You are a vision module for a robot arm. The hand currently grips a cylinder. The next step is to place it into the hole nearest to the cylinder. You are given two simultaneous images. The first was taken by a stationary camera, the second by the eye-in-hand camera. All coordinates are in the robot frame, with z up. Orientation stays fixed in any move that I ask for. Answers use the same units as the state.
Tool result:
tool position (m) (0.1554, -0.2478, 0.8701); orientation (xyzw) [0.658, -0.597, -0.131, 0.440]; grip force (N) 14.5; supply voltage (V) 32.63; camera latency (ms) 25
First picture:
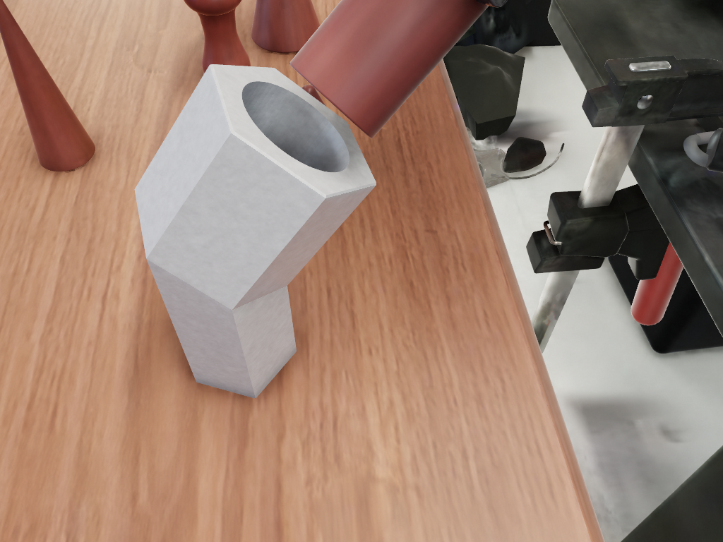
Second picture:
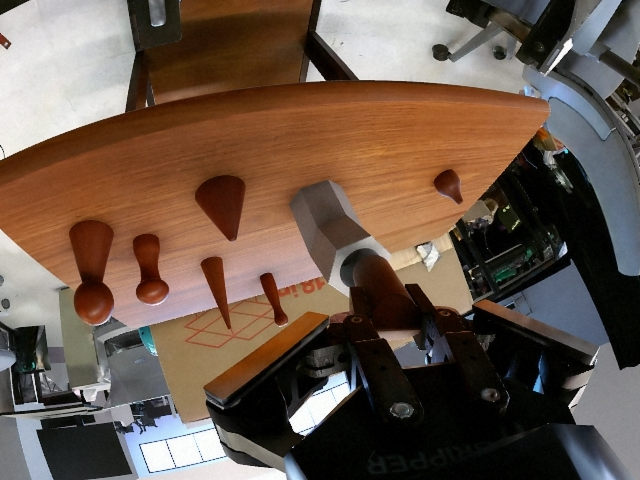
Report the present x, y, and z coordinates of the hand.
(0.1554, -0.2478, 0.8701)
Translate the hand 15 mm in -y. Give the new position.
(0.1554, -0.2628, 0.8701)
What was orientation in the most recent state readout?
[0.658, -0.597, -0.131, 0.440]
